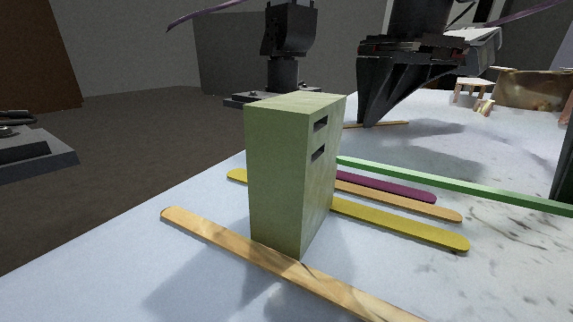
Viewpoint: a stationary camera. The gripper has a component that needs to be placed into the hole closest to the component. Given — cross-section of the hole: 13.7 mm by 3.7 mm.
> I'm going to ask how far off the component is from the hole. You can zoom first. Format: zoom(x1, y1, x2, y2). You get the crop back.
zoom(280, 50, 470, 240)
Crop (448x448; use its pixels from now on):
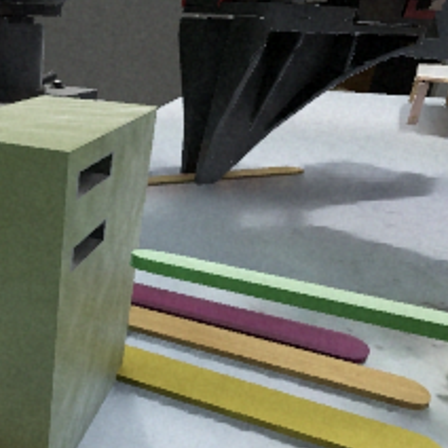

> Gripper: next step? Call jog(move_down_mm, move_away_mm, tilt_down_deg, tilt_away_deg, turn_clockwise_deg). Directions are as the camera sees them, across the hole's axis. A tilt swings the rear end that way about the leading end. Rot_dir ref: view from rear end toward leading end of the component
jog(-0.4, -0.6, 0, 2, -16)

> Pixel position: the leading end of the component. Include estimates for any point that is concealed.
(132, 256)

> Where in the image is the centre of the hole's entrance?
(89, 244)

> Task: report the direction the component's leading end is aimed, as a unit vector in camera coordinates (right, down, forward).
[-0.87, -0.22, 0.44]

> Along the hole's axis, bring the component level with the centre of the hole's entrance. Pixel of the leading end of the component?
(90, 246)

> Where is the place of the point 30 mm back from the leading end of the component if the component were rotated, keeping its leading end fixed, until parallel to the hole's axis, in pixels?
(365, 308)
